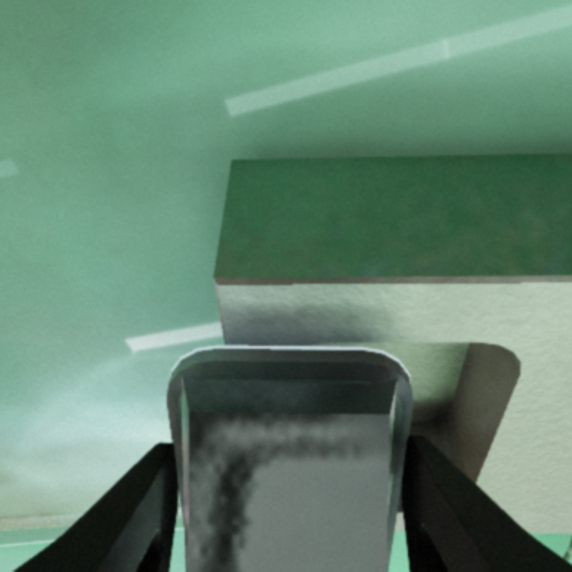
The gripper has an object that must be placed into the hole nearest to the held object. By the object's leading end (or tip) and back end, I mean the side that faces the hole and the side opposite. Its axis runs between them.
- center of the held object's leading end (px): (289, 476)
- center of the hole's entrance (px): (387, 443)
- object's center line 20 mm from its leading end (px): (287, 566)
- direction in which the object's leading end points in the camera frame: [0.03, -0.52, 0.85]
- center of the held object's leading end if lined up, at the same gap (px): (392, 484)
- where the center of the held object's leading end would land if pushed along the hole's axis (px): (290, 435)
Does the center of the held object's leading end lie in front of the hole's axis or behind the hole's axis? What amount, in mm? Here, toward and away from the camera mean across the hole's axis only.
in front, 4 mm
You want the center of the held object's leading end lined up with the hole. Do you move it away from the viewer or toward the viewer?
away
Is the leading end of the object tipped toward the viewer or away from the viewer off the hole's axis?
away
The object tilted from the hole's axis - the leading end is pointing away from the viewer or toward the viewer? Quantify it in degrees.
away, 13°
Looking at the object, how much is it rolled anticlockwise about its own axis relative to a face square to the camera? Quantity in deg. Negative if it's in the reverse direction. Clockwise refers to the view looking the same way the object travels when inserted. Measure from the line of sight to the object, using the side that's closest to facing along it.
0
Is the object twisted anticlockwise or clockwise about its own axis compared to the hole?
clockwise
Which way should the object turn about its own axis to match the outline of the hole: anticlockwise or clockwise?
anticlockwise
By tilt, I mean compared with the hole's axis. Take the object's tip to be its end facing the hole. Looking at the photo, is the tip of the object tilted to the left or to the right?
To the left.
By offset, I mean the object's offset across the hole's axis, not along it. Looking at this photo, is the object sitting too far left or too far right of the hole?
It's sitting too far left.
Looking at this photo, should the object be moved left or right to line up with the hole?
It should be moved right.
